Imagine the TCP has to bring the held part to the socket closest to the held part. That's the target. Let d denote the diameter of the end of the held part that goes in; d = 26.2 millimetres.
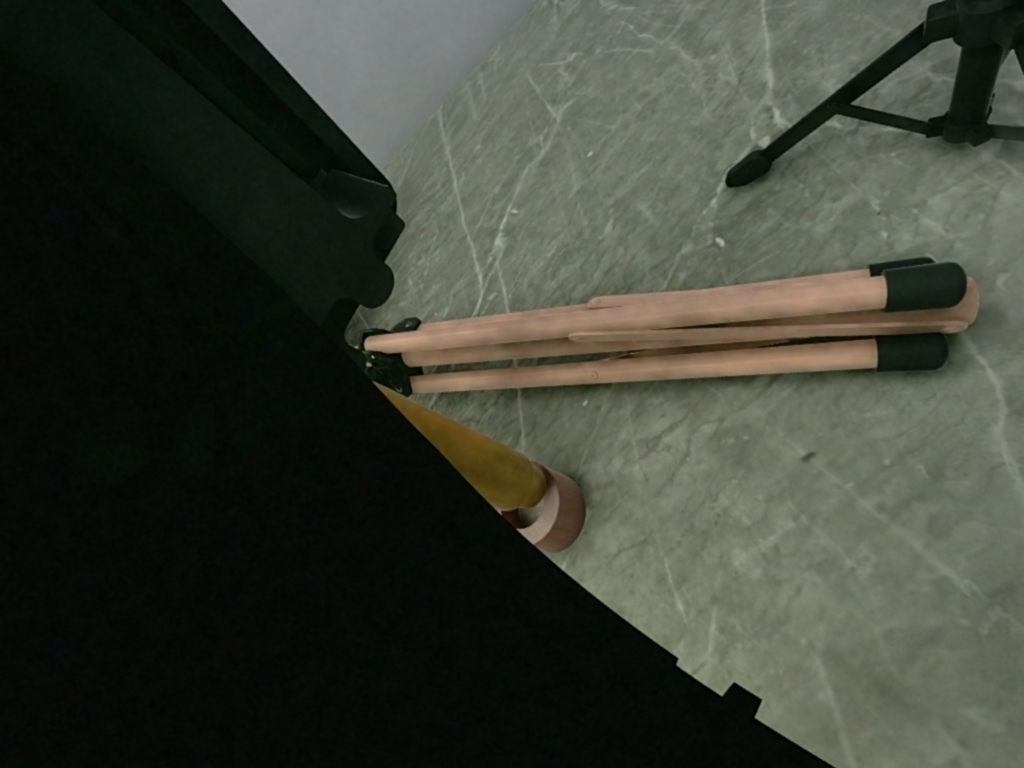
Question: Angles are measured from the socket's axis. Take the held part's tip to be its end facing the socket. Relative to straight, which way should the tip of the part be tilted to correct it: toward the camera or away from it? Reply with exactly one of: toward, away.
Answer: toward
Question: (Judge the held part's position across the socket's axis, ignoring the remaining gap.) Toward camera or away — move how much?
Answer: 2.9 mm away from the camera.
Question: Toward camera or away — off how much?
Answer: 2.9 mm toward the camera.
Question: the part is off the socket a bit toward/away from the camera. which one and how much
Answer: toward, 2.9 mm
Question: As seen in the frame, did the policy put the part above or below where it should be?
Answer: Above
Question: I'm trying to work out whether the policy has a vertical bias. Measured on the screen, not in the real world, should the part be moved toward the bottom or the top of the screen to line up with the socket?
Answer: Bottom
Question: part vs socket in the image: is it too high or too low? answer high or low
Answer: high
